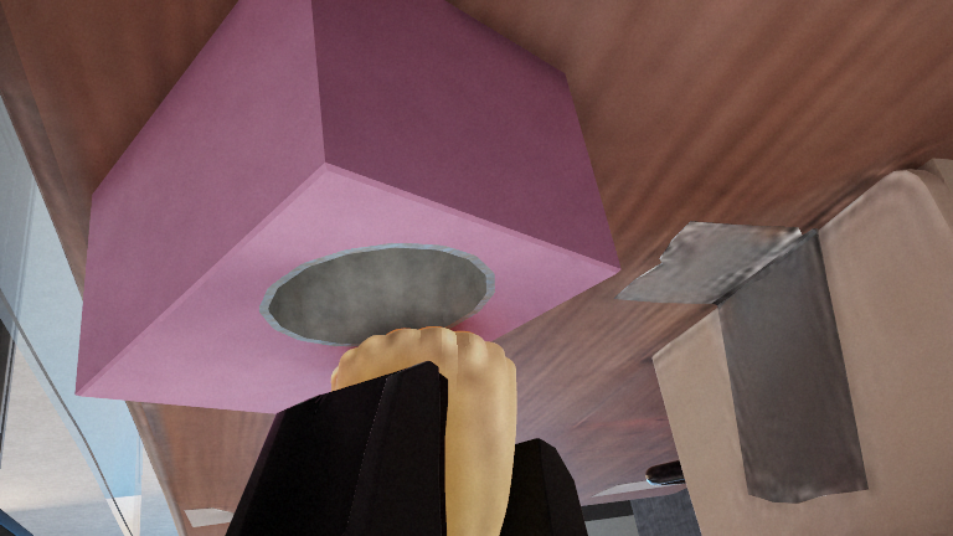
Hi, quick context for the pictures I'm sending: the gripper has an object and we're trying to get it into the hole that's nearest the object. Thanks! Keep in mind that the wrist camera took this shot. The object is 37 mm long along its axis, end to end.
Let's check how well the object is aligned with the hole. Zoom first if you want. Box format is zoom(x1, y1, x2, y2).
zoom(180, 20, 690, 530)
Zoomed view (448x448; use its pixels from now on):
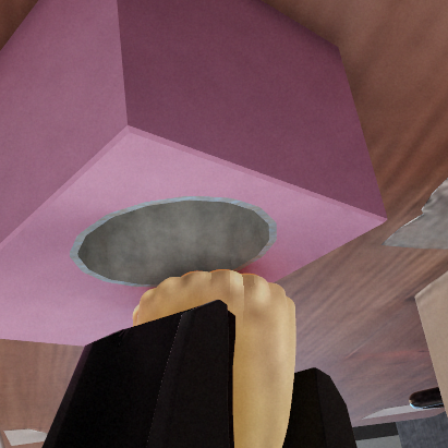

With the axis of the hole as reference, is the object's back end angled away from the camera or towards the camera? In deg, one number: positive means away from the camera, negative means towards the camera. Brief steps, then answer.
Leading end at (215, 313)
10 mm back along its center line: (215, 359)
If it were straight, that would be at (222, 363)
The difference has a component of 3.4 px towards the camera
At about 1.45 px/mm, that's 3.4 / 1.45 = 2.3 mm
Its back end leans asin(2.3 / 10) = 13° that way, so its leading end points away from the camera
Answer: -13

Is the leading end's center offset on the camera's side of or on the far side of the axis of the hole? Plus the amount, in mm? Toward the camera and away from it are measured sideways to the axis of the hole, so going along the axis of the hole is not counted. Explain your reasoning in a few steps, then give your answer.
Leading end at (215, 313), hole at (176, 247)
Gap along the axis ≈ 5.8 mm
Pushed straight in, it lands at (211, 286)
Its miss has a component of 42.7 px away from the camera
Scale that way ≈ 2.16 px/mm
Offset = 42.7 / 2.16 = 19.8 mm
Answer: 19.8 mm to the far side

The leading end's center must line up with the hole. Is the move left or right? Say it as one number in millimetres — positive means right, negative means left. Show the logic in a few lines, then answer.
Leading end at (215, 313), hole at (176, 247)
Gap along the axis ≈ 5.8 mm
Pushed straight in, it lands at (211, 286)
Its miss has a component of 29.4 px right
Scale that way ≈ 5.42 px/mm
Offset = 29.4 / 5.42 = 5.4 mm
Answer: -5.4

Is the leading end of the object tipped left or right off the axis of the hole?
Right
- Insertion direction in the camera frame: [-0.16, -0.88, 0.45]
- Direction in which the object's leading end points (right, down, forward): [-0.06, -0.75, 0.66]
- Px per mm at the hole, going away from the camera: 2.5
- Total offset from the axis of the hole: 20.5 mm
